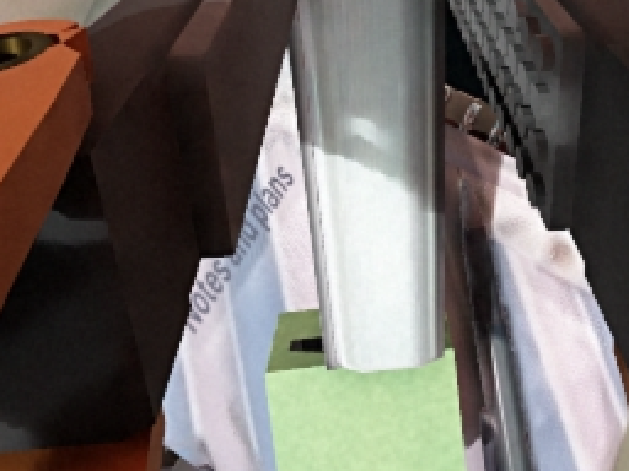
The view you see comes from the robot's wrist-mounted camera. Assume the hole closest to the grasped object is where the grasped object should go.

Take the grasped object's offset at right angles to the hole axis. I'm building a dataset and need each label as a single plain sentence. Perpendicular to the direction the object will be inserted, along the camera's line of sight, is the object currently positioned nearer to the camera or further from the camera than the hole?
It is positioned nearer to the camera.
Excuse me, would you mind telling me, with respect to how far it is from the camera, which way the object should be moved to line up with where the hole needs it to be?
Farther from the camera
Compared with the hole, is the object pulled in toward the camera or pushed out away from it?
Pulled in
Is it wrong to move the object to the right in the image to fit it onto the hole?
Yes
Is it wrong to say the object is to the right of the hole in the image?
No
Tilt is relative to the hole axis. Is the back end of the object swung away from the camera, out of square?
No
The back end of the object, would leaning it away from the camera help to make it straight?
Yes
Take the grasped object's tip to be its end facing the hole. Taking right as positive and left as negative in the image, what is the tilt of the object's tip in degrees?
-2°
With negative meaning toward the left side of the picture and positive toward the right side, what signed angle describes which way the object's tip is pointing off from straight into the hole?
-2°
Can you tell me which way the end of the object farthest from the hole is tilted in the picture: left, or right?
Right
